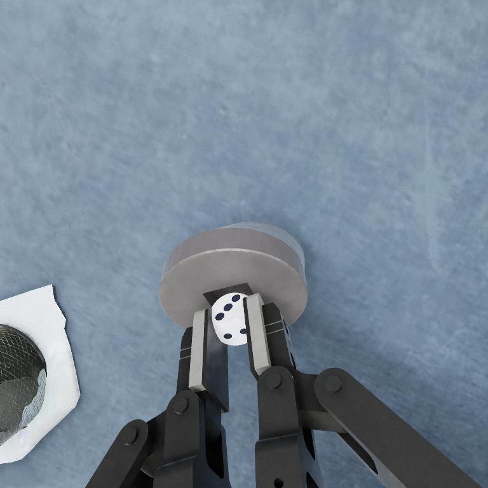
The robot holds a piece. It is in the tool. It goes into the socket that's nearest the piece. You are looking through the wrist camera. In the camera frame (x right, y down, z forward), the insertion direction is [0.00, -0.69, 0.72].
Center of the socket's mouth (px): (233, 302)
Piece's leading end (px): (234, 304)
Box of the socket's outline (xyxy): [201, 282, 263, 319]
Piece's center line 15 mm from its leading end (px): (235, 331)
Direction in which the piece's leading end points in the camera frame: [-0.05, -0.61, 0.79]
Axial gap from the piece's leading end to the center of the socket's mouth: 5.0 mm
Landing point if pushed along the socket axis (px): (234, 296)
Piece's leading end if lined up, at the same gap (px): (233, 310)
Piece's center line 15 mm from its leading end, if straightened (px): (233, 333)

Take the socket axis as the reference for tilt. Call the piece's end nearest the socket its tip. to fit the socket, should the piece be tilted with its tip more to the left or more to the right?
right

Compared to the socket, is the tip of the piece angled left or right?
Left.

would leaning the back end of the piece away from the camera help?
yes

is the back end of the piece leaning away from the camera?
no

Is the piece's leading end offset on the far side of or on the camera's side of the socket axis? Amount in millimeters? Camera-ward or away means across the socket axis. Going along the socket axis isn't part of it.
Camera's side, 4.5 mm

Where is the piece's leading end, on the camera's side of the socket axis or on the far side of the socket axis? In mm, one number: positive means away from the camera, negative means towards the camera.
-4.5

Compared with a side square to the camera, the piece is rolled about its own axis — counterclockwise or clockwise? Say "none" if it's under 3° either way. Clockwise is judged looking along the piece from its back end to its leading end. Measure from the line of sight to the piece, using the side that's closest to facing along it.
Counterclockwise
